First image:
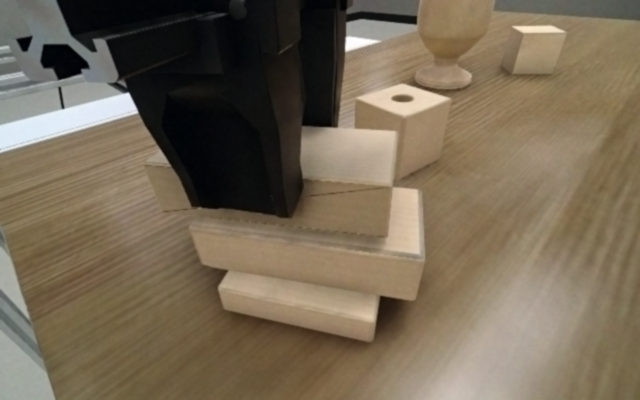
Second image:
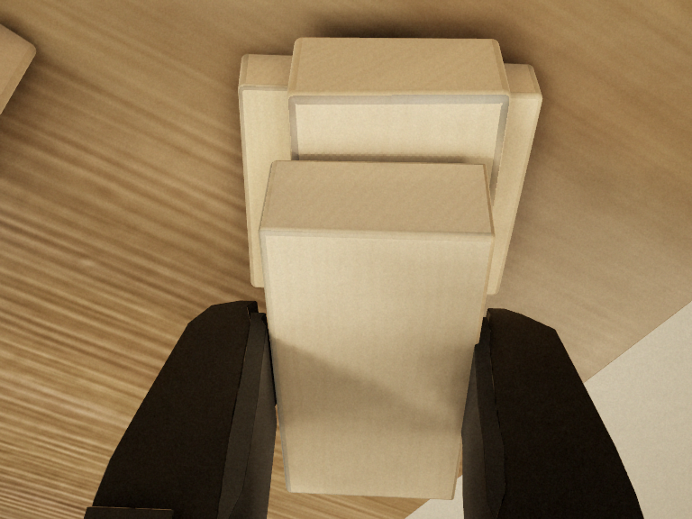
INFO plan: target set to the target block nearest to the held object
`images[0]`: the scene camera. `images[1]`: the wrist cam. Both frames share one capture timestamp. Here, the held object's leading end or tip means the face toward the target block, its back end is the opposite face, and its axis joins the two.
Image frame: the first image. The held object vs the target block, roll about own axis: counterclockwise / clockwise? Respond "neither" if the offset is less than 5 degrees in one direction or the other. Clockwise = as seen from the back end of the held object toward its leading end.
neither

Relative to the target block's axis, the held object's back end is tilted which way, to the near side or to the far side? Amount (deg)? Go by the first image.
far side, 1 degree

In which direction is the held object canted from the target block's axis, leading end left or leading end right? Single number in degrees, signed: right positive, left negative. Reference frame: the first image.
0

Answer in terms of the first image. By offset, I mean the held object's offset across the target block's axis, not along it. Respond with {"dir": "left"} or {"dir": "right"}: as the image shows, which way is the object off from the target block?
{"dir": "left"}

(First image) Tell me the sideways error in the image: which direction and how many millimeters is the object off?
Left, 7.4 mm

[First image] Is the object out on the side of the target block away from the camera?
Yes
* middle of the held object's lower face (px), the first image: [283, 193]
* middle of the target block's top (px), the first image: [311, 206]
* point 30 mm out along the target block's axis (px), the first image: [304, 100]
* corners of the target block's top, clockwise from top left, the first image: [233, 169], [423, 187], [426, 259], [185, 227]
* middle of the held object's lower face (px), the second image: [374, 311]
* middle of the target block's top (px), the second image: [392, 266]
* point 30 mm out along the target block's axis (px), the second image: [397, 429]
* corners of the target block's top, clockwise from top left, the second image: [283, 94], [514, 94], [470, 390], [305, 389]
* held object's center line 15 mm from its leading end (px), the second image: [373, 387]
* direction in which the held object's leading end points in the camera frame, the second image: [0.04, -0.69, 0.72]
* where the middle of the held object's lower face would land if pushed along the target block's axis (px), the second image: [374, 306]
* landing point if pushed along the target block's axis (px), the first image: [284, 197]

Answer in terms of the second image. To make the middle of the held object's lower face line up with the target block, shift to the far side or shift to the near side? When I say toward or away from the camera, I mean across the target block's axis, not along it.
near side
